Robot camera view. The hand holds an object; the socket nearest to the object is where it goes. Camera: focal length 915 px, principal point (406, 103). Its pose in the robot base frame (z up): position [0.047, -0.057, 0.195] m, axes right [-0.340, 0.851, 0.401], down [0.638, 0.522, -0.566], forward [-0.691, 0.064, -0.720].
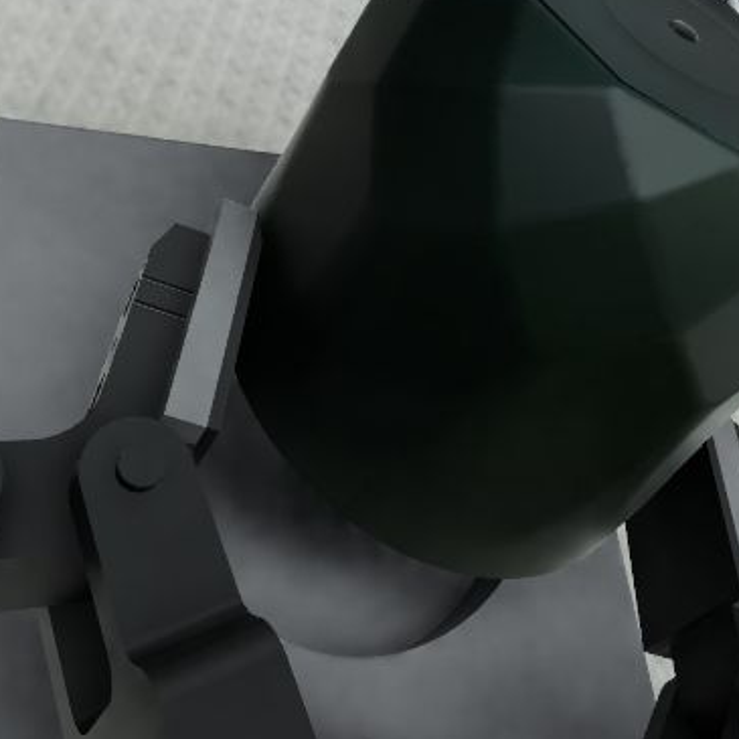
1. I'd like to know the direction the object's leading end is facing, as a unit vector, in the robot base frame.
[0.24, 0.05, -0.97]

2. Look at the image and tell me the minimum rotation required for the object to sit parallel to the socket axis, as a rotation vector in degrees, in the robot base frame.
[-3, 14, 0]

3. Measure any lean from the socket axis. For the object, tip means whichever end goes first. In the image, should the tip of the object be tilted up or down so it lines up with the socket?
up

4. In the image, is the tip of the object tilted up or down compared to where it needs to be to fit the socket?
down

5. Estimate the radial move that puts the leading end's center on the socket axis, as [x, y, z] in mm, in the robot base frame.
[3.6, -1.4, 0.0]

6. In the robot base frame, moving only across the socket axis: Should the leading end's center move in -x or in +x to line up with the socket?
+x

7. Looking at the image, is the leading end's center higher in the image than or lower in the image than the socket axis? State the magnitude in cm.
higher, 0.28 cm

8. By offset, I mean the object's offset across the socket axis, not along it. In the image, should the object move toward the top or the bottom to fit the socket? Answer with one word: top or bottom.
bottom

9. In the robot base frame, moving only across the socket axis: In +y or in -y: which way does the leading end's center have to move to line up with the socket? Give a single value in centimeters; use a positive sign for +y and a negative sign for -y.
-0.14
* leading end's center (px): (442, 340)
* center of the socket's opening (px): (357, 416)
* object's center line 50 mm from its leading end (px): (609, 122)
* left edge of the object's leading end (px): (218, 291)
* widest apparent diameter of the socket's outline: 433 px
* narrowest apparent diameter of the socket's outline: 381 px
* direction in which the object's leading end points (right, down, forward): [-0.43, 0.73, 0.53]
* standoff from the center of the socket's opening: 3.17 cm
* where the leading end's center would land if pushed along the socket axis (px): (370, 403)
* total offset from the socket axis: 0.38 cm
